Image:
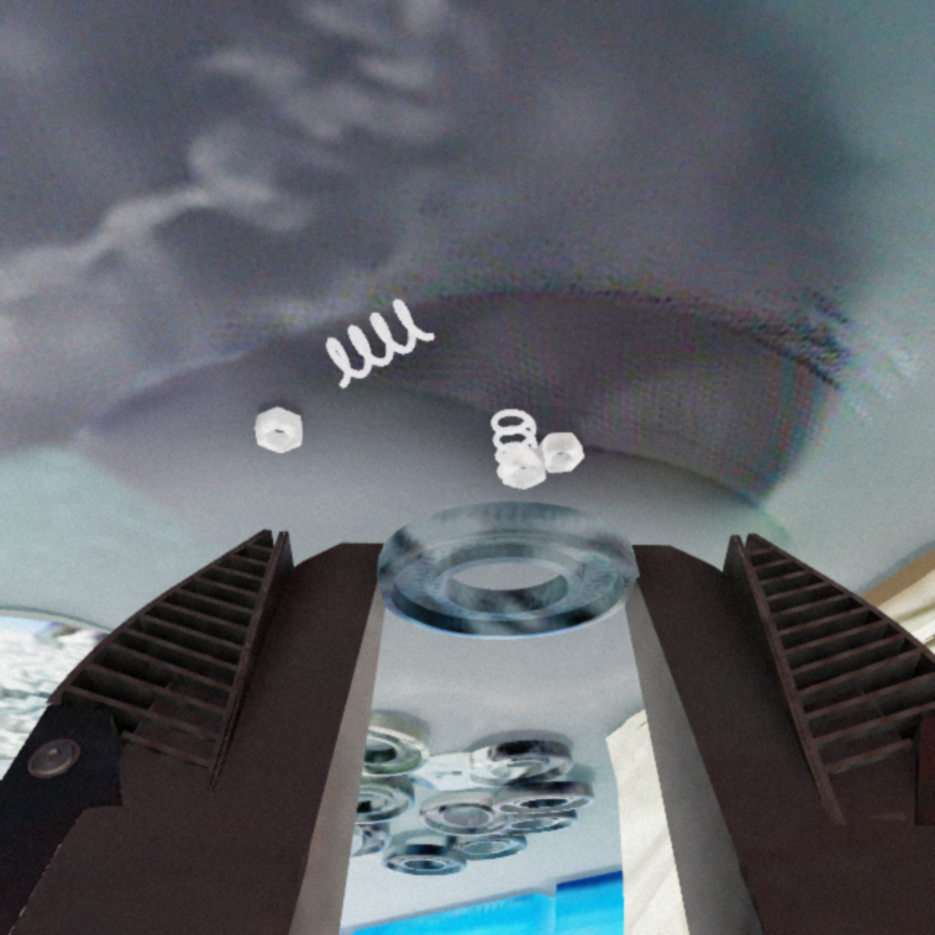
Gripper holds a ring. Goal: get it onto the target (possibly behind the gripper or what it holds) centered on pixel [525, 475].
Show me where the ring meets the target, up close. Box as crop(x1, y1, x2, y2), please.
crop(290, 370, 660, 740)
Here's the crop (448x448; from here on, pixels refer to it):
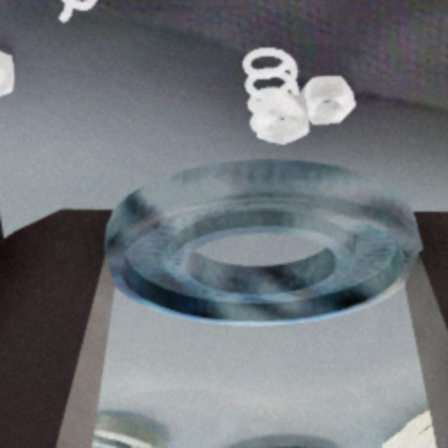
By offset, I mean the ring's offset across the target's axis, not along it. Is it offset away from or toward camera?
Toward
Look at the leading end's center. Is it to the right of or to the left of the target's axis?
left
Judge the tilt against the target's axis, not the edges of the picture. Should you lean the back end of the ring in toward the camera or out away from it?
toward
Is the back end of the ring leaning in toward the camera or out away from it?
away
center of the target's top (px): [284, 127]
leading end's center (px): [260, 236]
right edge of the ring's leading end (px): [416, 227]
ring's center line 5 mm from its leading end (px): [261, 266]
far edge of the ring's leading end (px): [271, 293]
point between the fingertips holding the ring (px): [258, 215]
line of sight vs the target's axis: 49°
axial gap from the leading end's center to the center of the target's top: 23.1 mm
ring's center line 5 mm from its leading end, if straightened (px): [263, 263]
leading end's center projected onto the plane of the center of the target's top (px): [247, 124]
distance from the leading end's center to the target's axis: 6.5 mm
